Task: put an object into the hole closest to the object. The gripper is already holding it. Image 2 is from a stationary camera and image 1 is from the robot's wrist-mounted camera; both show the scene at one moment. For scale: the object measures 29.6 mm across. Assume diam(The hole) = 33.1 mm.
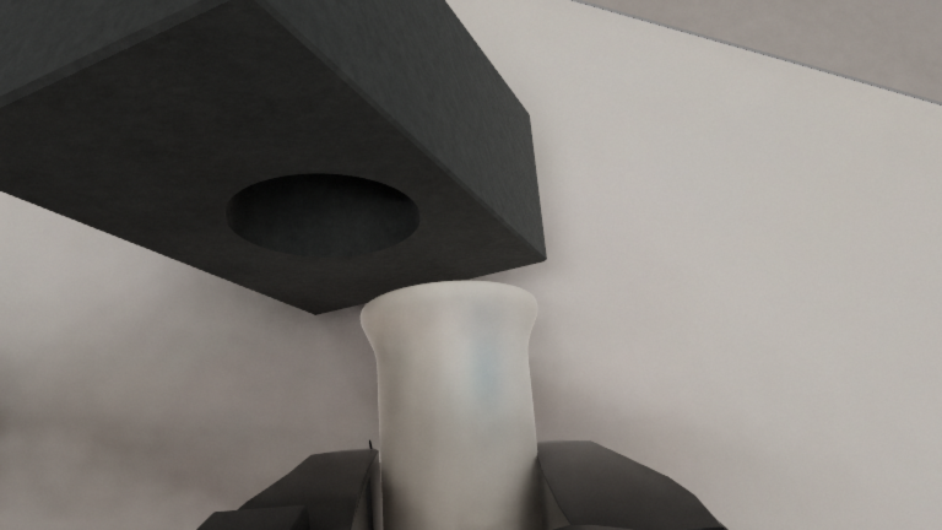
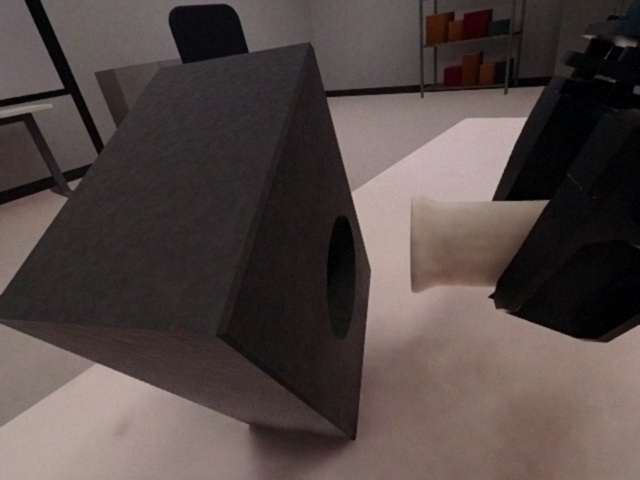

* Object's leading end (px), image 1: (449,308)
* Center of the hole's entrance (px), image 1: (325,220)
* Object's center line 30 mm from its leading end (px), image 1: (462,494)
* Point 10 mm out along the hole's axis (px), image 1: (324,274)
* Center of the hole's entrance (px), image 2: (343,276)
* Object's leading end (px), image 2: (411,243)
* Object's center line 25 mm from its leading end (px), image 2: (502,244)
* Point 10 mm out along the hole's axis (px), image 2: (381,277)
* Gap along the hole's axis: 16.8 mm
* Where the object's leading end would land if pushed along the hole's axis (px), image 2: (356,244)
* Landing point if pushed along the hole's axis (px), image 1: (443,218)
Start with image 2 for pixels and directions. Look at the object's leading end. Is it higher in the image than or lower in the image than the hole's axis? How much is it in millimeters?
Higher, 9.4 mm
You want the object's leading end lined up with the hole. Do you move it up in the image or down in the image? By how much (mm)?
Down, 9.4 mm
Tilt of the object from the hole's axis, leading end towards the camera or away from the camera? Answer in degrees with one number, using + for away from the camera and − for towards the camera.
-1
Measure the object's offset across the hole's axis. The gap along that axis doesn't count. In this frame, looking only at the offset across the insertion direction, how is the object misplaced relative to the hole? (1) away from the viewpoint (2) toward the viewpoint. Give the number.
1
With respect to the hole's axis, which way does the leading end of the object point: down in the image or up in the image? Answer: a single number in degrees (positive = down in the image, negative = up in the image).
-1
